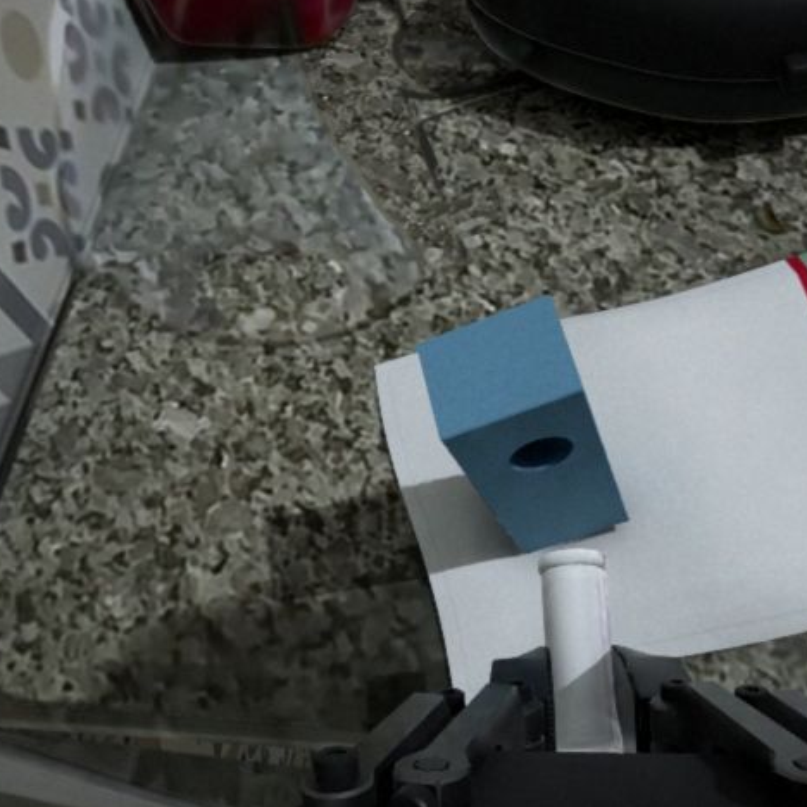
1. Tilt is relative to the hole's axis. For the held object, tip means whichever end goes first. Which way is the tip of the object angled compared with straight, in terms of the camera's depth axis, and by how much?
Toward the camera, 3°
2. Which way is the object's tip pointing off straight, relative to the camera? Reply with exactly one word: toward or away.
toward
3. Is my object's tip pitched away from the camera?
No.
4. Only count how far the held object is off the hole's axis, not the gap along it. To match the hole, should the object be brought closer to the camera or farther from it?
Farther
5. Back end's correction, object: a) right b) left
a
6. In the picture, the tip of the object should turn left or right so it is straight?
left
